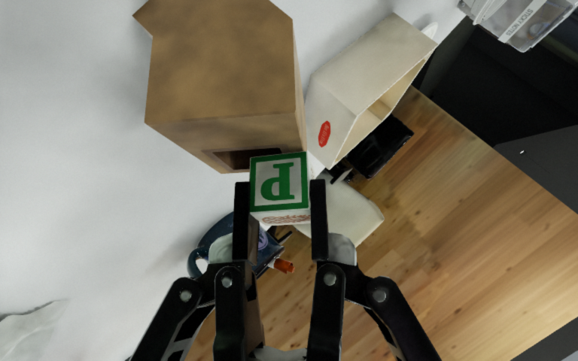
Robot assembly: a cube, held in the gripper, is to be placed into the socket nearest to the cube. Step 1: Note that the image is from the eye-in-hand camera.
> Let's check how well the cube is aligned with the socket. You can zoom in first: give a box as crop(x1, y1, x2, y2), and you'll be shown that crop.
crop(150, 60, 400, 310)
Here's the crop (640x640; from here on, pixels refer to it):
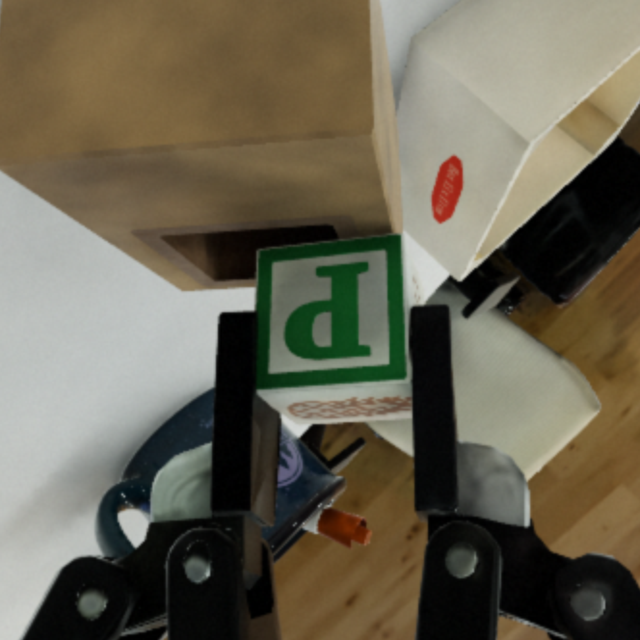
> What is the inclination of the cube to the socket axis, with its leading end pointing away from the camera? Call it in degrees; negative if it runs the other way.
8
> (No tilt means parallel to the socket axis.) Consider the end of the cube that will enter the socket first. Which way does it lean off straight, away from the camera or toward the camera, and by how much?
Away from the camera, 8°
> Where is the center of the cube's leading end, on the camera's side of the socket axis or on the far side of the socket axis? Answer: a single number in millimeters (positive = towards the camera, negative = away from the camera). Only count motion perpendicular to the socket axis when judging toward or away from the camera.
-1.3
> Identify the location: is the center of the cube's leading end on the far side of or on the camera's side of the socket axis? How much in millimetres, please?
Far side, 1.3 mm
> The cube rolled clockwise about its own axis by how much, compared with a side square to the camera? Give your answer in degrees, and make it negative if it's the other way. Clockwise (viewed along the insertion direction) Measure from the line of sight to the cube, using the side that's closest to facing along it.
-13
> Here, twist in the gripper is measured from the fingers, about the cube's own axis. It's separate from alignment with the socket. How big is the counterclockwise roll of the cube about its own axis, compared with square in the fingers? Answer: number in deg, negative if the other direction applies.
5
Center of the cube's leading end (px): (346, 269)
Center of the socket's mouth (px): (266, 256)
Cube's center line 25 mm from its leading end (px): (347, 384)
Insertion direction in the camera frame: [-0.03, -0.97, 0.22]
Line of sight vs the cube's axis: 65 deg
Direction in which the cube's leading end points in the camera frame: [-0.01, -0.93, 0.37]
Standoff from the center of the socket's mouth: 2.7 mm
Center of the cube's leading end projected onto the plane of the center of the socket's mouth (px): (345, 257)
